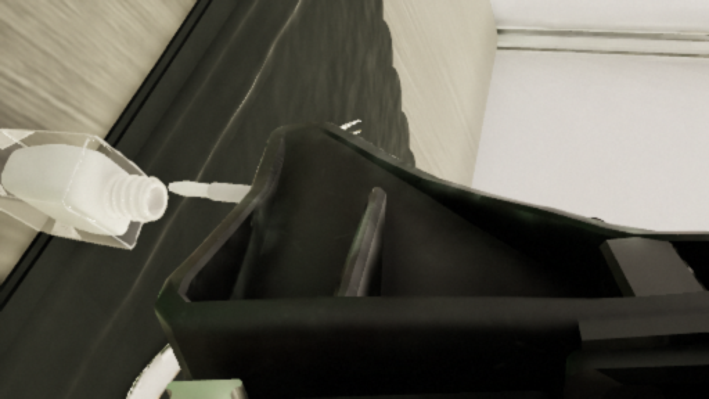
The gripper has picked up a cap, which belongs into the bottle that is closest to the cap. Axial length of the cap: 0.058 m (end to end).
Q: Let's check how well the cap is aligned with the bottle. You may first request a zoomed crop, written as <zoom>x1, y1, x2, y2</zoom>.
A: <zoom>130, 110, 290, 270</zoom>
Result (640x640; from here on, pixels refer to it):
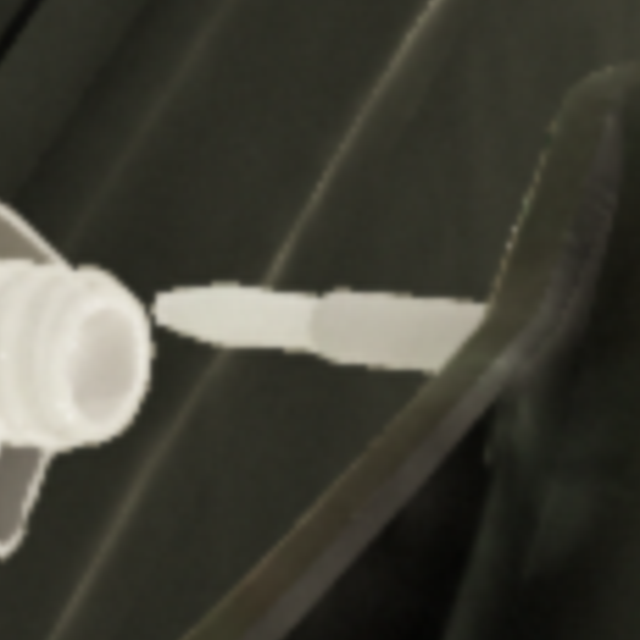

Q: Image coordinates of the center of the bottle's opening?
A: (106, 363)

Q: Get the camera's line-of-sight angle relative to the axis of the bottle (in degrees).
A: 55°

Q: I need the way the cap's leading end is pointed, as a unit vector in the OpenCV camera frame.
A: [-0.93, -0.09, 0.35]

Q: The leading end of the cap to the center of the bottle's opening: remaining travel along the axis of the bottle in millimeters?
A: 5.2 mm

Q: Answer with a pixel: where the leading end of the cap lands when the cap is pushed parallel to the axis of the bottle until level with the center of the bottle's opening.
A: (94, 300)

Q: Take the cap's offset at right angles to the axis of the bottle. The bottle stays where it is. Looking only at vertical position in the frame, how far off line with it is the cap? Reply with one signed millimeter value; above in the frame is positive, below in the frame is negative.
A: +3.9 mm
